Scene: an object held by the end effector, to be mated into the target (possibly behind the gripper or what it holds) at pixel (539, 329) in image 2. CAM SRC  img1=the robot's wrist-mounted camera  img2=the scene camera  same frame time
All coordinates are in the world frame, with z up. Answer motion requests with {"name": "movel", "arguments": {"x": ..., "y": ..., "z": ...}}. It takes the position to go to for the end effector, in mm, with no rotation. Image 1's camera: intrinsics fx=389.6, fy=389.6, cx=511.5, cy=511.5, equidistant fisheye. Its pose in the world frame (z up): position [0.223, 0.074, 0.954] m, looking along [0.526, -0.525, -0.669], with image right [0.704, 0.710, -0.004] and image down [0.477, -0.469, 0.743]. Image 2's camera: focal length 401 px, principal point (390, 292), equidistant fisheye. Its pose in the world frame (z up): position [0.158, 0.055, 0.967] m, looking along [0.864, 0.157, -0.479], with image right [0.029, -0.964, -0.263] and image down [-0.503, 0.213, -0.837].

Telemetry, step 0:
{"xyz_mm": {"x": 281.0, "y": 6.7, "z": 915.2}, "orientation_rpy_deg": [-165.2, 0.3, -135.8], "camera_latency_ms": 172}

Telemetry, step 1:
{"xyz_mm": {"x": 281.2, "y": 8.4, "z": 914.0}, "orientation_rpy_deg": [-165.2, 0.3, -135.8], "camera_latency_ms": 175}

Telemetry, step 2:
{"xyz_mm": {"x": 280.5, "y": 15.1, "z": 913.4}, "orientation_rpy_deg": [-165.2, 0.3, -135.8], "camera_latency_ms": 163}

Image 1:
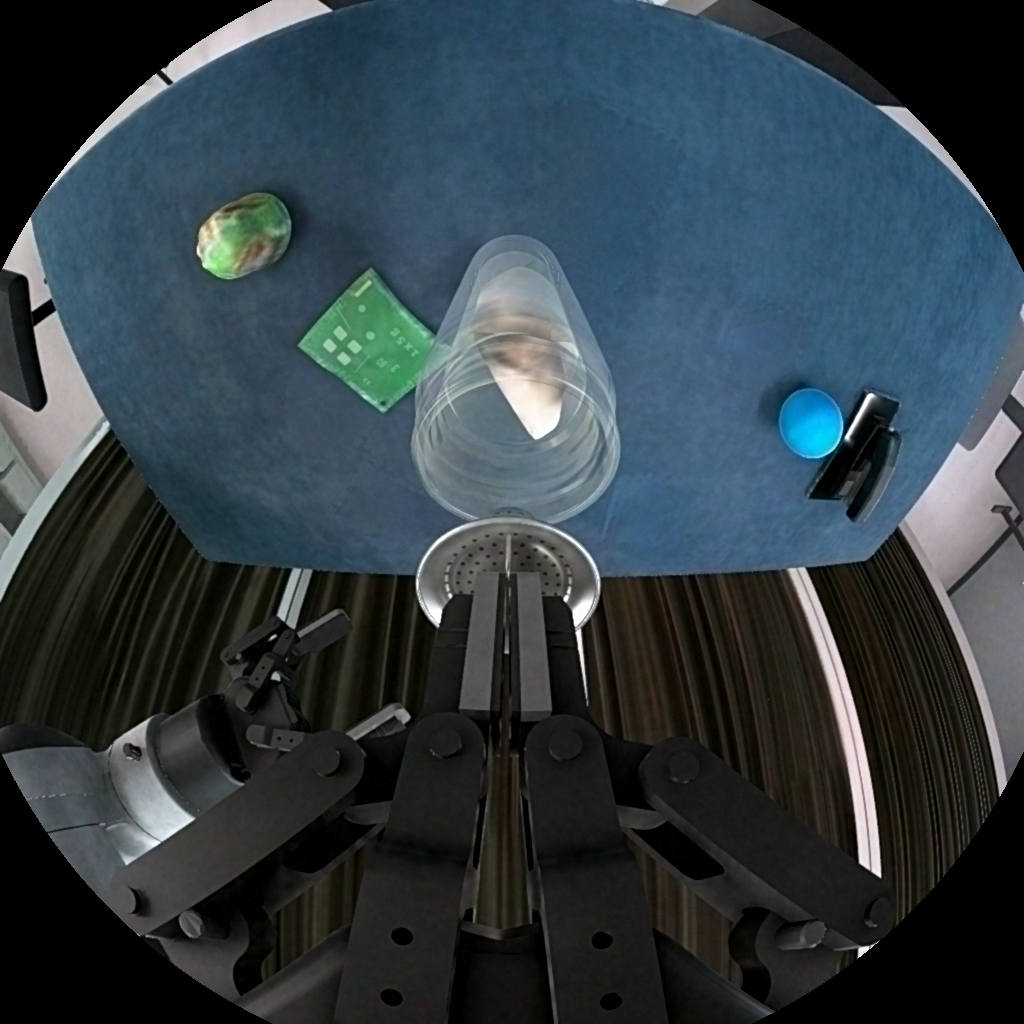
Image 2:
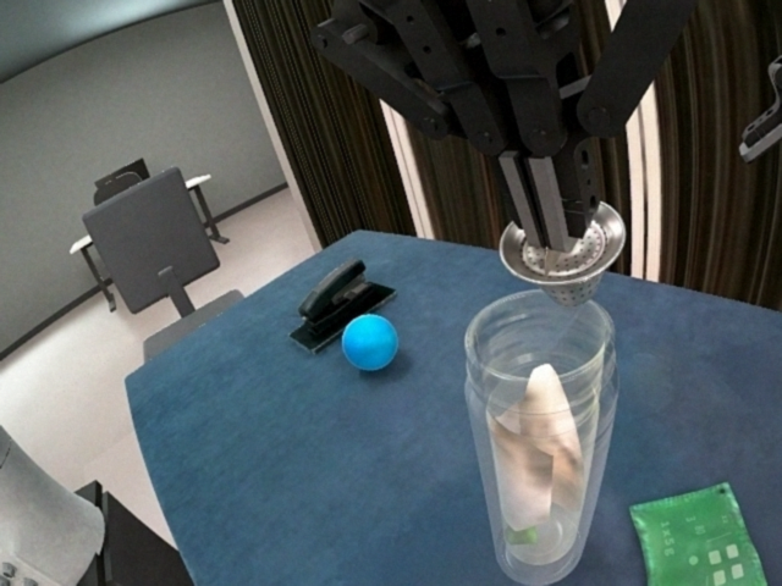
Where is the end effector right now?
{"x": 280.5, "y": 15.1, "z": 913.4}

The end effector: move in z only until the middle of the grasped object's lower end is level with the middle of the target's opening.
{"name": "movel", "arguments": {"x": 280.5, "y": 15.1, "z": 910.4}}

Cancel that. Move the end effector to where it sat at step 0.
{"name": "movel", "arguments": {"x": 281.0, "y": 6.7, "z": 915.2}}

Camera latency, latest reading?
163 ms

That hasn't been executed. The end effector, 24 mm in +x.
{"name": "movel", "arguments": {"x": 304.5, "y": 15.1, "z": 913.4}}
